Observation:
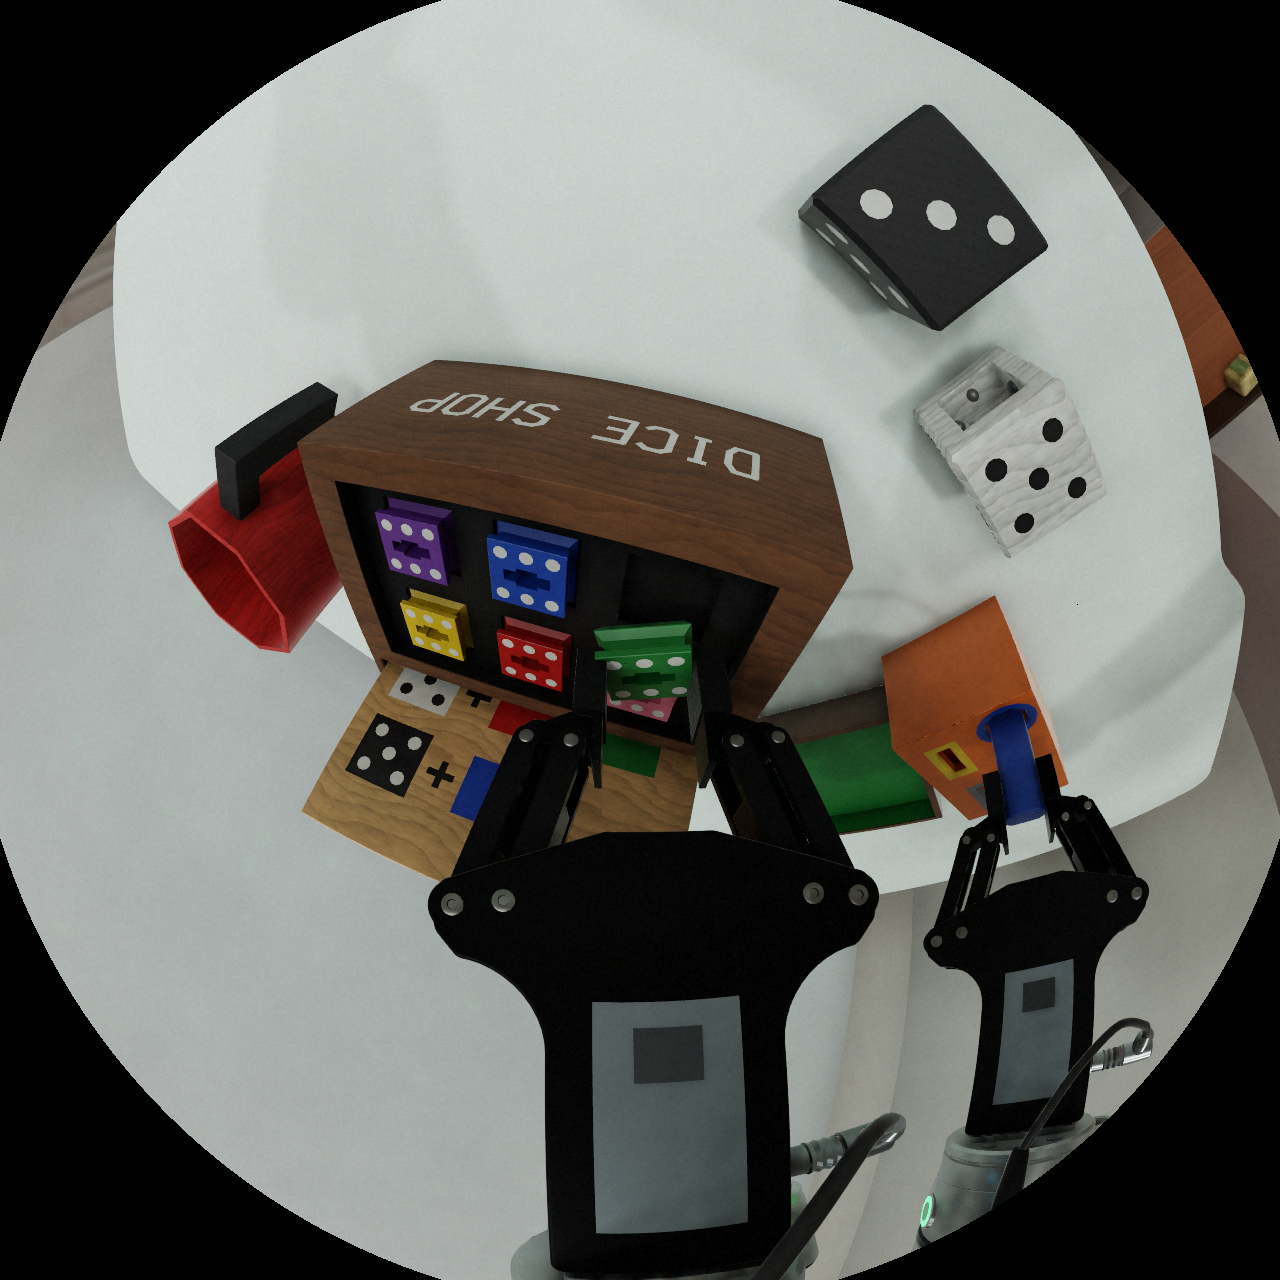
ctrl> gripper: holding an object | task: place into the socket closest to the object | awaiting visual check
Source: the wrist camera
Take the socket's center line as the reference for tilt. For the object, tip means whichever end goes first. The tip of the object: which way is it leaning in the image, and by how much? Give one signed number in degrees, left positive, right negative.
14°
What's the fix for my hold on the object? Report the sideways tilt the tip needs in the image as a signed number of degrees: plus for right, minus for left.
14°
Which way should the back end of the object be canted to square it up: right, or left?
It should be canted left.
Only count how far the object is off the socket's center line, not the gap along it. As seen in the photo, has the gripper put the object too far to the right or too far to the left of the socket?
It has put it too far to the left.
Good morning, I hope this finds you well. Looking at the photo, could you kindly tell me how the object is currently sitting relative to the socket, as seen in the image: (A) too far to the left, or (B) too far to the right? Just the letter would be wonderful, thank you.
A
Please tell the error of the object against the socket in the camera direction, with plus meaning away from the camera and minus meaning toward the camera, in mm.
+6.5 mm
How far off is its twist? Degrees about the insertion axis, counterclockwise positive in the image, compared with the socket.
+15
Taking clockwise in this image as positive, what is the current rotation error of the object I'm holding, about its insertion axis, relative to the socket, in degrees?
-15°
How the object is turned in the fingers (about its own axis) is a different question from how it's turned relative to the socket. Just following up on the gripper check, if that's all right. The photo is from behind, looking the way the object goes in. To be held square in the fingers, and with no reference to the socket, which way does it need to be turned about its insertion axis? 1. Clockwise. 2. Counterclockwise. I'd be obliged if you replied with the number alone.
1
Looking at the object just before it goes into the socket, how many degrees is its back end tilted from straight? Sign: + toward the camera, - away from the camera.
-6°
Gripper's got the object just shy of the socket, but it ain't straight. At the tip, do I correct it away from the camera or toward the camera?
Away
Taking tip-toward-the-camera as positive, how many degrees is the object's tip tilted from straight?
6 degrees
